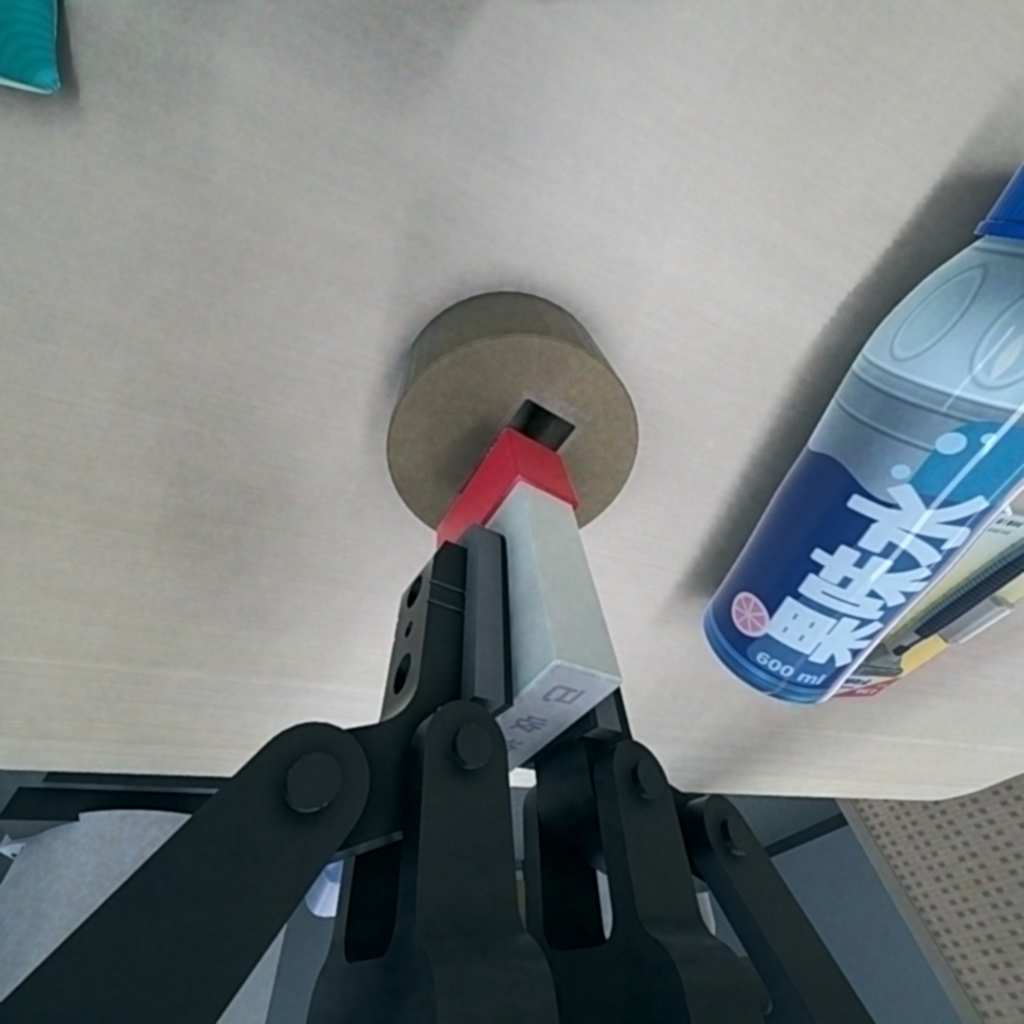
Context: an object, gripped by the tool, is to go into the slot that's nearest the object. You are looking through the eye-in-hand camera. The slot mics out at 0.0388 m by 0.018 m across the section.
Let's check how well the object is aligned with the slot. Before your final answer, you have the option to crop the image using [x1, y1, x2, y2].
[120, 310, 720, 910]
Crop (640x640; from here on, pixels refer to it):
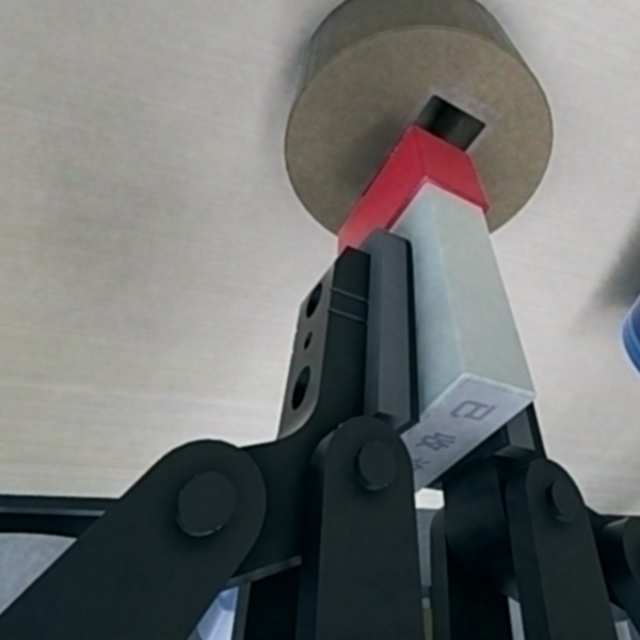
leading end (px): (401, 197)
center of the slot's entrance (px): (421, 162)
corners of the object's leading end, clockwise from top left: (412, 123), (471, 155), (391, 257), (336, 235)
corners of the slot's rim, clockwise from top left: (433, 93), (487, 124), (411, 218), (361, 196)
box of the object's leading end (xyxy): [336, 123, 471, 257]
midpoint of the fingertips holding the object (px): (412, 303)
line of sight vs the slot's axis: 34°
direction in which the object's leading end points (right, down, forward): [-0.11, -0.61, 0.79]
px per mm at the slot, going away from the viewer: 2.9
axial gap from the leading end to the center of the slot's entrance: 17.1 mm
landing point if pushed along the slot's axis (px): (397, 160)
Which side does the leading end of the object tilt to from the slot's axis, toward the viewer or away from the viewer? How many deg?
away, 2°
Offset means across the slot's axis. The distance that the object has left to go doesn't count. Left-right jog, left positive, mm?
-6.9 mm
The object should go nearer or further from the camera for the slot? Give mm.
Further, 1.7 mm.
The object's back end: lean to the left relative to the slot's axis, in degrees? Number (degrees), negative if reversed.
-1
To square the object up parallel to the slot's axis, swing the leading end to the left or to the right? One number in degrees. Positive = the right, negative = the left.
1
